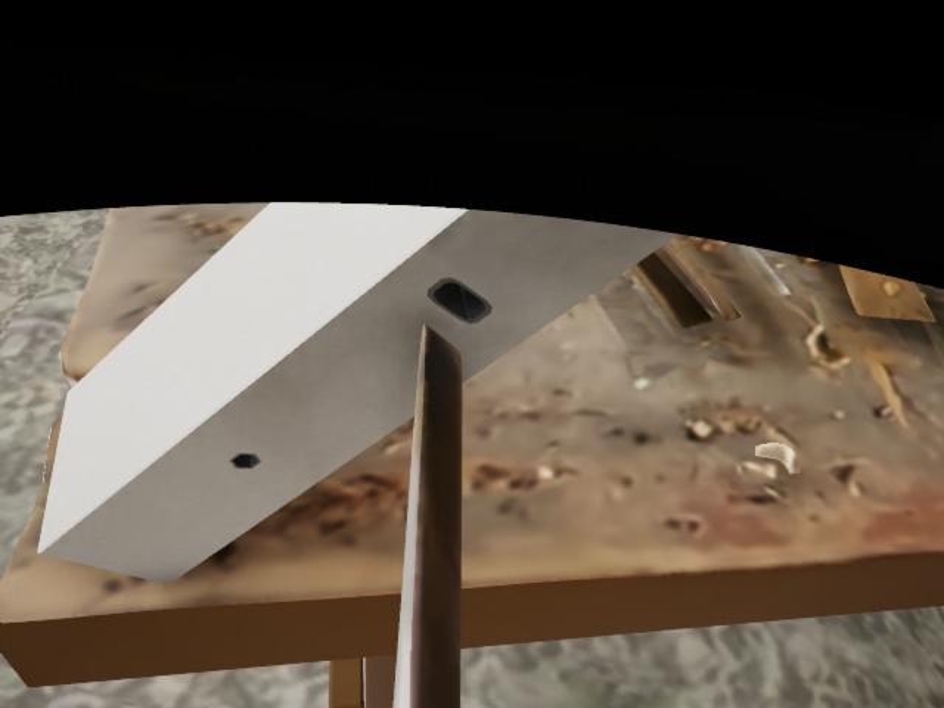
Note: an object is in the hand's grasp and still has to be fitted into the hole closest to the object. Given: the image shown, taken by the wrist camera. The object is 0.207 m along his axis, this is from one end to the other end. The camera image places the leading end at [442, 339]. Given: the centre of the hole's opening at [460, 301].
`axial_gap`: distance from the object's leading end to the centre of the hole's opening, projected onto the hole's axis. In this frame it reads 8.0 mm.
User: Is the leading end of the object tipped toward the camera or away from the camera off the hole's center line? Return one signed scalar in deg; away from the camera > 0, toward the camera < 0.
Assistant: 2
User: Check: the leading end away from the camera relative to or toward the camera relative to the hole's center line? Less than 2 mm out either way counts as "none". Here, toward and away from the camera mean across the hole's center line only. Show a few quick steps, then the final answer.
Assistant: Leading end at [442, 339], hole at [460, 301]
Gap along the axis ≈ 8.0 mm
Pushed straight in, it lands at [435, 304]
Its miss has a component of 2.6 px toward the camera
Scale that way ≈ 4.07 px/mm
Offset = 2.6 / 4.07 = 0.6 mm
=> none
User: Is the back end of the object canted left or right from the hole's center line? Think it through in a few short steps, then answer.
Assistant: Leading end at [442, 339]
50 mm back along its center line: [429, 643]
If it were straight, that would be at [505, 639]
The difference has a component of 74.6 px left
At about 8.21 px/mm, that's 74.6 / 8.21 = 9.1 mm
Its back end leans asin(9.1 / 50) = 10° that way, so its leading end points right
=> Left
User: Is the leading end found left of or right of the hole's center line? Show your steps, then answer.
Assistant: Leading end at [442, 339], hole at [460, 301]
Gap along the axis ≈ 8.0 mm
Pushed straight in, it lands at [435, 304]
Its miss has a component of 25.1 px left
Scale that way ≈ 5.89 px/mm
Offset = 25.1 / 5.89 = 4.3 mm
=> Left
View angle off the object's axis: 48°
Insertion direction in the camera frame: [-0.18, -0.75, 0.64]
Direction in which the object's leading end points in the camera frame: [0.01, -0.75, 0.66]
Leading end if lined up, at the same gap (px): [468, 335]
